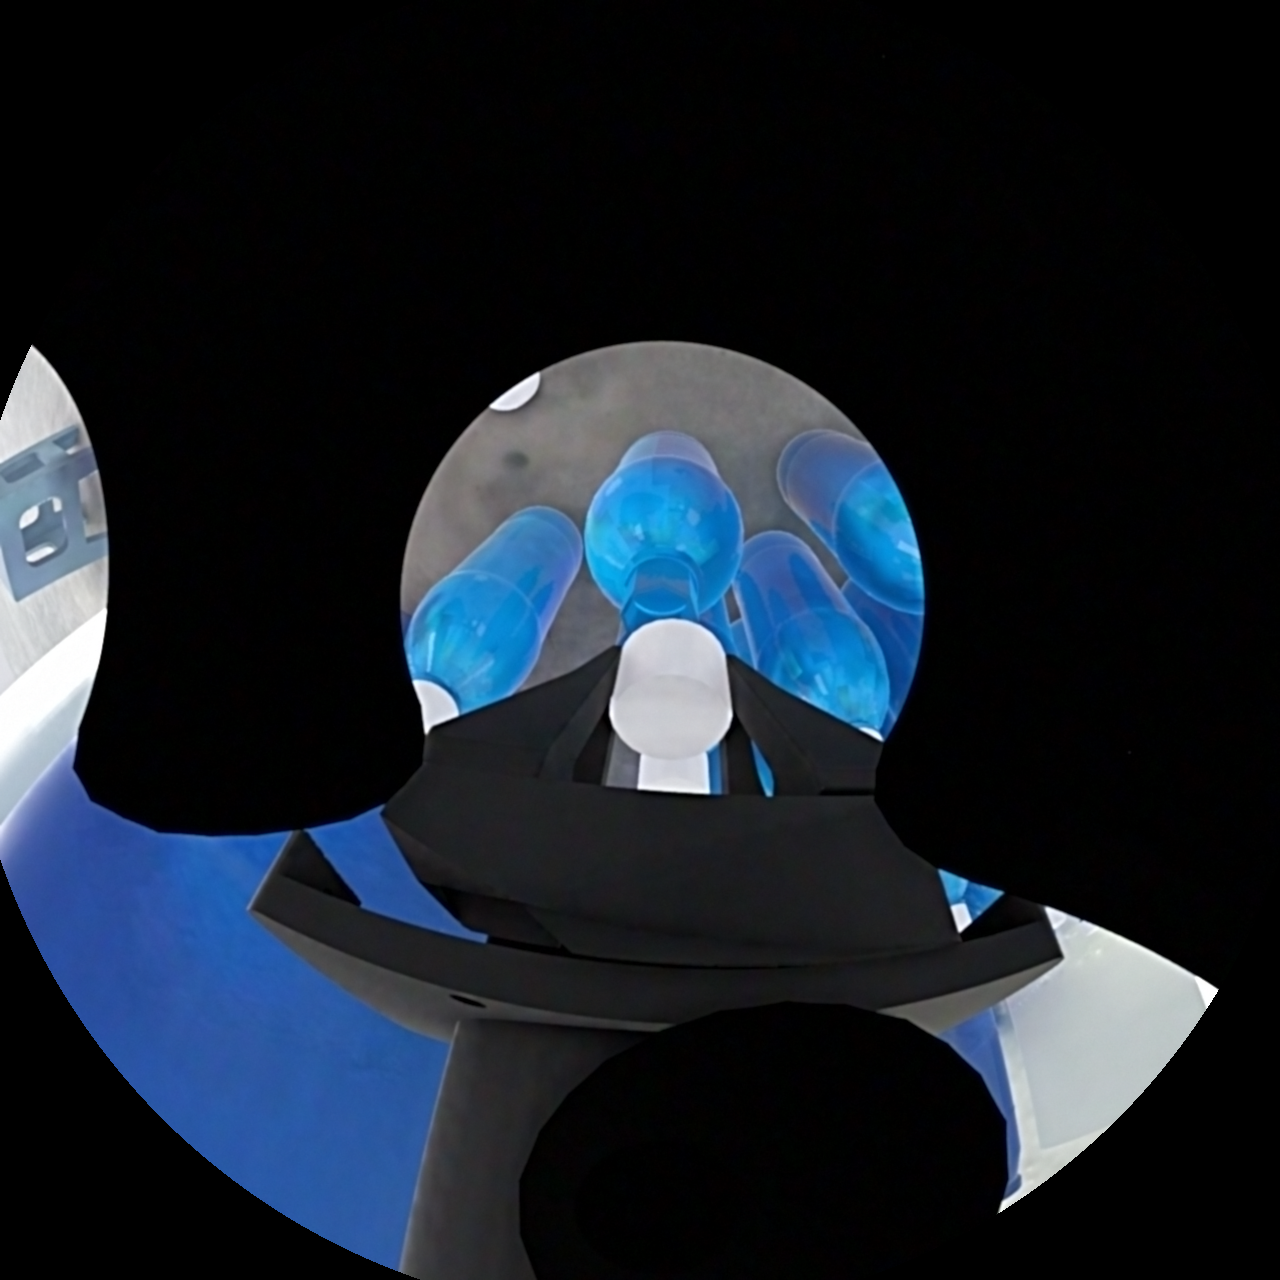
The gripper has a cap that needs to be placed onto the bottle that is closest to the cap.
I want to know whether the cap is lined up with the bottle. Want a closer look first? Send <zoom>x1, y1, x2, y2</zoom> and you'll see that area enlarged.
<zoom>540, 550, 780, 790</zoom>
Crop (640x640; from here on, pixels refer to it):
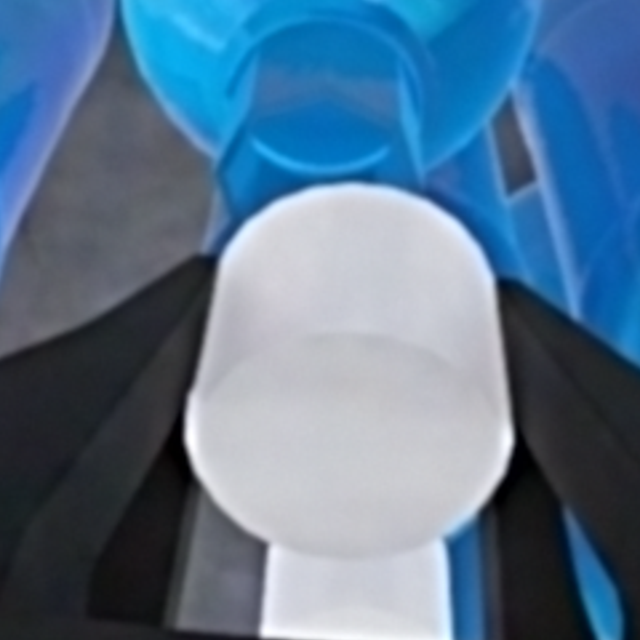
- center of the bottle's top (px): (318, 183)
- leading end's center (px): (353, 308)
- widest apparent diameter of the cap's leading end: 283 px
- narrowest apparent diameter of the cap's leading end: 233 px
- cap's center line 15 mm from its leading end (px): (350, 394)
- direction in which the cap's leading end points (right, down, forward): [0.08, -0.52, 0.85]
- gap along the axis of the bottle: 19 mm
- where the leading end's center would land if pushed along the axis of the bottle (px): (354, 219)
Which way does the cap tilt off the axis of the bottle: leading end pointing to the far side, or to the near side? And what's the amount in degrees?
1 deg to the near side
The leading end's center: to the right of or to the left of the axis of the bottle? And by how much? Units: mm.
5 mm right
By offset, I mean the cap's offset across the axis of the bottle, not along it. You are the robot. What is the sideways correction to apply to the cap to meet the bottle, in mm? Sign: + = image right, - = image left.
-5 mm
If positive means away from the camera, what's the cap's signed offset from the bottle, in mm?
+5 mm
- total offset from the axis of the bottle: 7 mm
